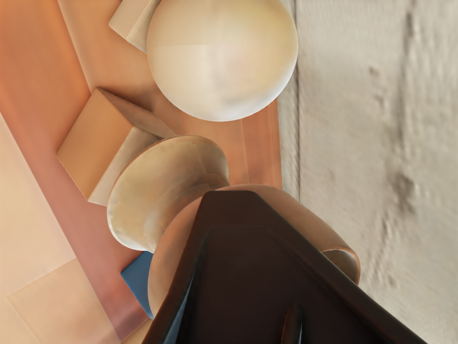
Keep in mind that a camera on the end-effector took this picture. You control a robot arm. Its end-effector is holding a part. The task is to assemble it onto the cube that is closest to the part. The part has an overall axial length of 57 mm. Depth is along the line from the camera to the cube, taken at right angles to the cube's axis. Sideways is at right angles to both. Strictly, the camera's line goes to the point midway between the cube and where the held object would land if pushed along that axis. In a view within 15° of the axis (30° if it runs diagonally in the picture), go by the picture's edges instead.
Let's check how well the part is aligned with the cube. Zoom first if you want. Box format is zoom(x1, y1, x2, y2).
zoom(30, 0, 310, 280)
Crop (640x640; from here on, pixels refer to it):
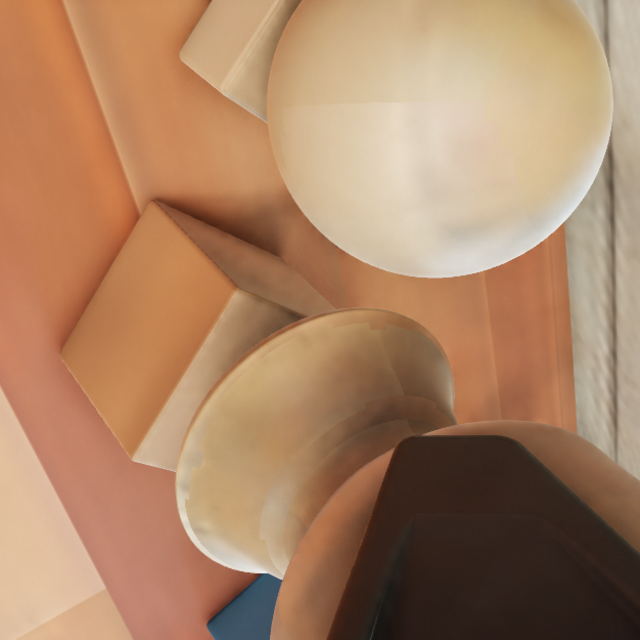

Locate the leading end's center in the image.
x=316, y=438

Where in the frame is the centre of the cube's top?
x=258, y=401

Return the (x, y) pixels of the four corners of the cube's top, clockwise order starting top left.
x=240, y=286, x=376, y=348, x=274, y=500, x=128, y=461

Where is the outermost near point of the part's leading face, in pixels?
x=239, y=350

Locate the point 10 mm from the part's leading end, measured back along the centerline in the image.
x=354, y=481

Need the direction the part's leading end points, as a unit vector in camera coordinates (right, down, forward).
[-0.56, -0.53, 0.64]

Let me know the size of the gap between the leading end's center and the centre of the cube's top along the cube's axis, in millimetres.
18.4 mm

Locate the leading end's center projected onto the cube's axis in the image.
x=320, y=473

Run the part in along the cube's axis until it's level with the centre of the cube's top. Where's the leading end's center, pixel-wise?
x=253, y=368

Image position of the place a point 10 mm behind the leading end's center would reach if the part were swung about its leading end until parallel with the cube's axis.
x=354, y=481

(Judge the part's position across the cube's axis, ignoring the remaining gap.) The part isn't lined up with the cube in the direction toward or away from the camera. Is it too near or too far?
Too near

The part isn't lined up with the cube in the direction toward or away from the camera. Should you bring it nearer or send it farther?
Farther

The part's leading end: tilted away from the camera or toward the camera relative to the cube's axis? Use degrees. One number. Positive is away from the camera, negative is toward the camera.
0.3
